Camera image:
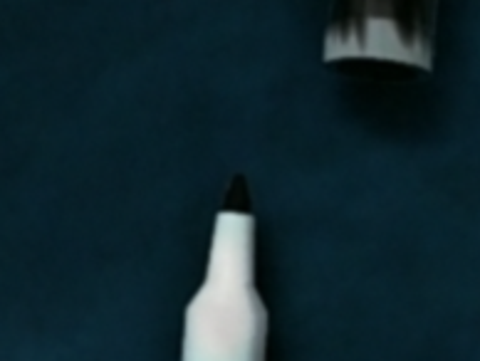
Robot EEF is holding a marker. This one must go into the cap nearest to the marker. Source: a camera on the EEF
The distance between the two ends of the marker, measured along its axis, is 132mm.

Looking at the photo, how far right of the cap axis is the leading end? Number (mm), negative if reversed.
-18.1
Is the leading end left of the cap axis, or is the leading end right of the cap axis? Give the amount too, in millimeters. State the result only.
left, 18.1 mm
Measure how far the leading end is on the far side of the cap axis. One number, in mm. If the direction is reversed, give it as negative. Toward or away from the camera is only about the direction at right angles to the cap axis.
-1.3
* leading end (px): (239, 174)
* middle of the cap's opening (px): (377, 71)
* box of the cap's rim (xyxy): [334, 60, 419, 81]
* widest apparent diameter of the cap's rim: 86 px
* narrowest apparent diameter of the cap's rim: 19 px
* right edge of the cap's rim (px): (419, 76)
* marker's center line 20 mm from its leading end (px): (227, 310)
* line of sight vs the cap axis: 76.6 deg
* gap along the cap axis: 17.7 mm
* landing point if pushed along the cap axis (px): (251, 57)
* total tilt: 0.6 deg
